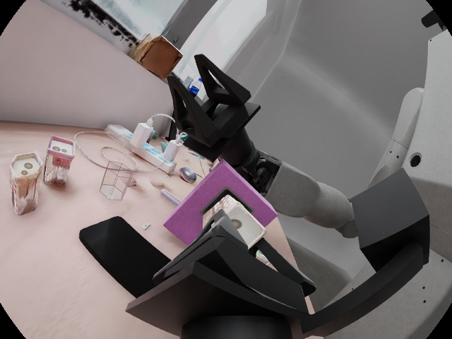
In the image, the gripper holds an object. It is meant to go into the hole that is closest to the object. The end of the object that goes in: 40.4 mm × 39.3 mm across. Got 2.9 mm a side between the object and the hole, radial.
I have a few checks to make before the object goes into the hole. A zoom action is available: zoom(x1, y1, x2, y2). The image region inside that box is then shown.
zoom(160, 150, 270, 260)
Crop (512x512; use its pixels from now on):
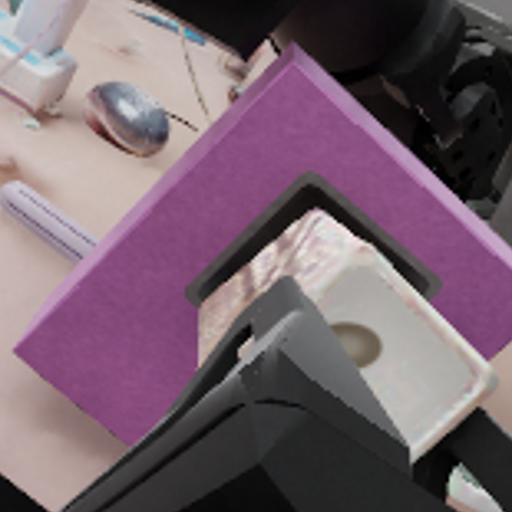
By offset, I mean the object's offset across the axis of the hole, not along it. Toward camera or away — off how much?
7 mm toward the camera.
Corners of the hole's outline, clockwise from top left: (193, 292), (312, 176), (433, 285), (314, 392)
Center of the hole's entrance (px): (313, 290)
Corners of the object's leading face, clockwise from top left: (196, 305), (319, 200), (414, 307), (298, 407)
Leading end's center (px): (308, 308)
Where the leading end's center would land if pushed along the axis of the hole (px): (306, 266)
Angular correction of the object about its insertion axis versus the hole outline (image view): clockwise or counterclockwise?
counterclockwise
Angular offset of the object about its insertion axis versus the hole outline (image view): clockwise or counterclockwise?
clockwise
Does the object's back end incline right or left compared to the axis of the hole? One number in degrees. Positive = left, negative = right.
-10
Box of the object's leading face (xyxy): [196, 200, 414, 407]
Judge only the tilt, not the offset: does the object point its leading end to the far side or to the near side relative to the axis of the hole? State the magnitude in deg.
Far side, 6°
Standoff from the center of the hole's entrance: 26 mm
